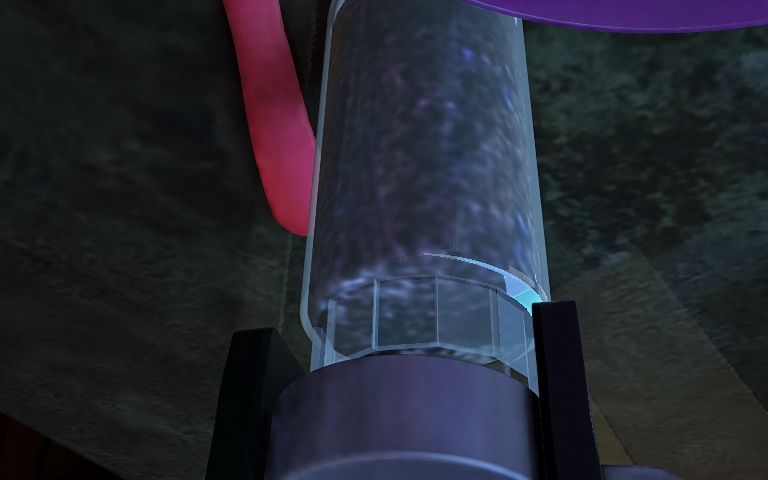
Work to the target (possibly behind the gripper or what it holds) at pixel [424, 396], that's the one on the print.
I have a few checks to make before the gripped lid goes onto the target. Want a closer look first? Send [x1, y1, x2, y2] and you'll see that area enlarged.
[210, 60, 630, 480]
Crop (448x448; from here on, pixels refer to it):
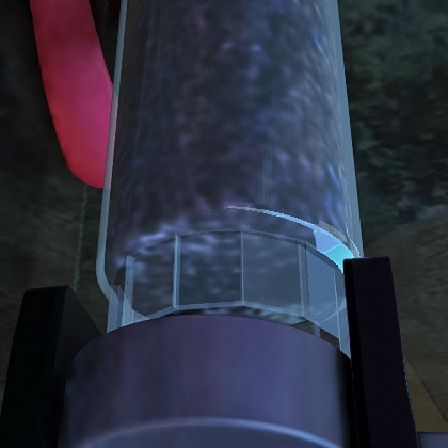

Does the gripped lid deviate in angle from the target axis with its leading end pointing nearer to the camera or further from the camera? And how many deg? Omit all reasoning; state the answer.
4° further

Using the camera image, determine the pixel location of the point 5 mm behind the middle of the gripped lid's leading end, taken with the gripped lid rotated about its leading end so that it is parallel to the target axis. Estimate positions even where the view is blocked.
[213, 421]

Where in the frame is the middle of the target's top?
[229, 359]

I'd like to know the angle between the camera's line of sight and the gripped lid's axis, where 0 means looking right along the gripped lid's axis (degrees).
64

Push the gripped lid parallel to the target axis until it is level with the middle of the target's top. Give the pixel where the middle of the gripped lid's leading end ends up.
[213, 357]

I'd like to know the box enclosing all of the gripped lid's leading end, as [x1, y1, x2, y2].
[67, 313, 361, 446]

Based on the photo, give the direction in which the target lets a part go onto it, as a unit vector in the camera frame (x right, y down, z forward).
[0.03, -0.82, 0.57]

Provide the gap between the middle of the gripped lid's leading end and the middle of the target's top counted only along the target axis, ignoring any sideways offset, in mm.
4.8

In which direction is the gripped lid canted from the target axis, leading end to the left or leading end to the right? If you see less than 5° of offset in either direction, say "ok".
ok

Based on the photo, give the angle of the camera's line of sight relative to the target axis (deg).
66

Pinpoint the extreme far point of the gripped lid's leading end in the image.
[214, 446]

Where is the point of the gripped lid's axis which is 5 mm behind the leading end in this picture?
[212, 420]

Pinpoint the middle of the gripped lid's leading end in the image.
[213, 388]

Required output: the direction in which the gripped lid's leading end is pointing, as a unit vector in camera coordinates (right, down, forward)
[0.04, -0.78, 0.62]

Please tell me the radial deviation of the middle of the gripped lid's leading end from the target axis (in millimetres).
2.3
